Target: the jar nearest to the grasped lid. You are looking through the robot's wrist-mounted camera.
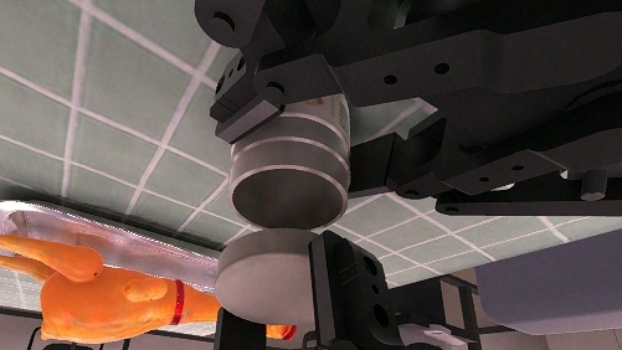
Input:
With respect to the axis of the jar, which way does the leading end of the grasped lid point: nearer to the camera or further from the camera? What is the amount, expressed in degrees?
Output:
Further, 14 degrees
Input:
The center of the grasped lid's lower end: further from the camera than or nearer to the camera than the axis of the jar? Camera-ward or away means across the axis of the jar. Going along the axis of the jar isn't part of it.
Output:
Further
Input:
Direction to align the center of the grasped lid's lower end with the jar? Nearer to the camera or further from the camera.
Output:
Nearer
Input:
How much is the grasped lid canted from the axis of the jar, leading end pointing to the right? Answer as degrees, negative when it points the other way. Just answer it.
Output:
-3
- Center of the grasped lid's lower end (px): (283, 272)
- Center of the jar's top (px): (287, 205)
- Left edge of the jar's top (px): (227, 201)
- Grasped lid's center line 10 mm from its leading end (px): (283, 293)
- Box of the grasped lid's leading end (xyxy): [217, 227, 349, 304]
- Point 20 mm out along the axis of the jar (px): (284, 252)
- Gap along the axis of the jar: 21.5 mm
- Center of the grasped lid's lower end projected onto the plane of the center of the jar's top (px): (286, 226)
